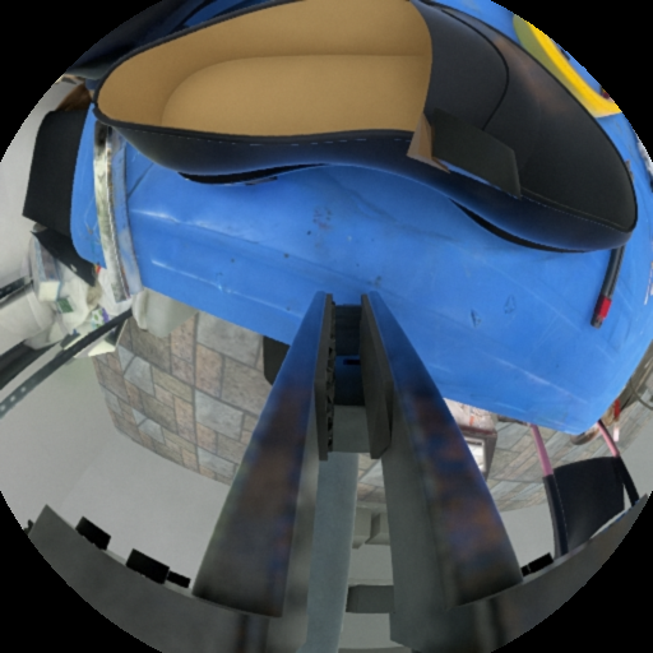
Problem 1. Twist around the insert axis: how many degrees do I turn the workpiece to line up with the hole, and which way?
10°, clockwise

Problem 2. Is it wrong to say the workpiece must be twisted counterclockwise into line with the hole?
Yes

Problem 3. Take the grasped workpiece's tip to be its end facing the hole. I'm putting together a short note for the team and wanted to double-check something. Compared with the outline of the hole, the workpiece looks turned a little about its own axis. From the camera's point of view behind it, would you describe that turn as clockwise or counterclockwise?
Counterclockwise

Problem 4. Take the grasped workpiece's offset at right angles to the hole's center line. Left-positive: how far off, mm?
5.7 mm
